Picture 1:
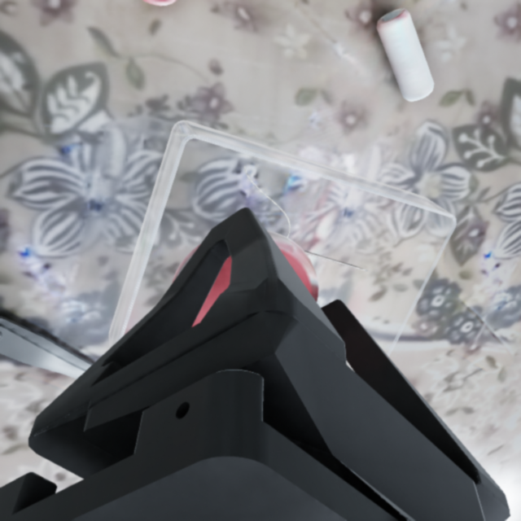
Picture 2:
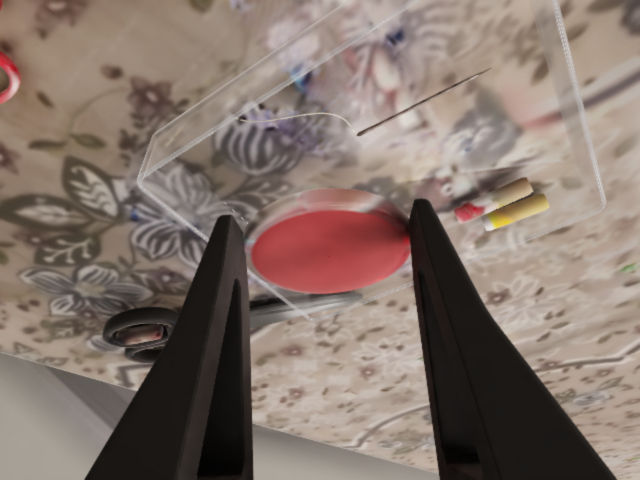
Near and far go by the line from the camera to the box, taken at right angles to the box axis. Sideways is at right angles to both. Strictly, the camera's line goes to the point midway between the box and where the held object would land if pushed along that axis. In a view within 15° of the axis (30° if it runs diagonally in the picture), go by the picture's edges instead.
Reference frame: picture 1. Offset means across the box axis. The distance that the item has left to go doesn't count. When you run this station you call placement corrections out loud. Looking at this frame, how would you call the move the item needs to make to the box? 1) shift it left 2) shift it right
2

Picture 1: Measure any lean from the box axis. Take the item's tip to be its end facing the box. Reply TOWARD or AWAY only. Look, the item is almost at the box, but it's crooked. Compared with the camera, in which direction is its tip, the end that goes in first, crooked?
TOWARD

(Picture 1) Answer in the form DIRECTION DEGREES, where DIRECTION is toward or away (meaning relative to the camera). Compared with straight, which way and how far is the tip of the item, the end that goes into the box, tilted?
toward 2

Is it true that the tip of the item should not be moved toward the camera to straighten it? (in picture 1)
Yes

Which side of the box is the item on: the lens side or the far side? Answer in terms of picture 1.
the lens side

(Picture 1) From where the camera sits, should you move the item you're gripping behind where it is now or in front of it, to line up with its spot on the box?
Behind

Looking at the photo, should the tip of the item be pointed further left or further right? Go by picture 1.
It should be pointed further left.

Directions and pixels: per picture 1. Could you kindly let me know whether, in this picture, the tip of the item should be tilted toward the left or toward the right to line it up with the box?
The tip should be tilted toward the left.

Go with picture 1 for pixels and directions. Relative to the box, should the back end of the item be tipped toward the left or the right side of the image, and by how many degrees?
Toward the right side, 9 degrees
